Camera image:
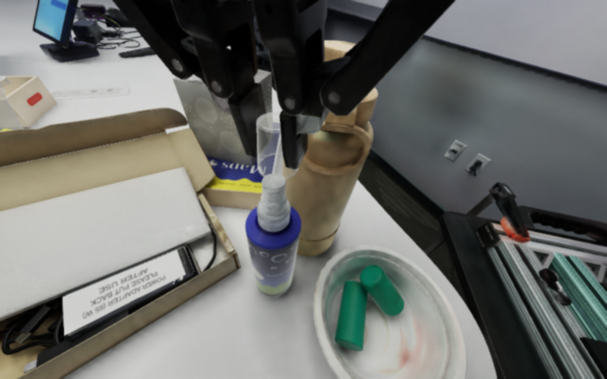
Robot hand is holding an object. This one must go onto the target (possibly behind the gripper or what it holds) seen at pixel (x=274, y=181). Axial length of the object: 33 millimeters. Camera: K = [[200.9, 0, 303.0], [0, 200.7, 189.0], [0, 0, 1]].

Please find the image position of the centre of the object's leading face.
(278, 166)

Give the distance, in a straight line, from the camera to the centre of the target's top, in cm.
14.7 cm

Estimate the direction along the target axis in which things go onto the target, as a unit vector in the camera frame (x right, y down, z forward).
[-0.11, 0.69, 0.71]

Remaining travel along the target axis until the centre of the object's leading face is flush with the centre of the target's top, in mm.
14.0 mm

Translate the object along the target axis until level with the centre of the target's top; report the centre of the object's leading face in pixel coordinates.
(277, 181)

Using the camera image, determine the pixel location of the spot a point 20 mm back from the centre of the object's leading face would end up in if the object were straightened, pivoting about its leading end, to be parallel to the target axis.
(278, 140)

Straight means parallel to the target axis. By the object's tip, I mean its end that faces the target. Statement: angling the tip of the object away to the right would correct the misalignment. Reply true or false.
false

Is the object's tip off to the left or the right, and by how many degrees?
The right, 4°
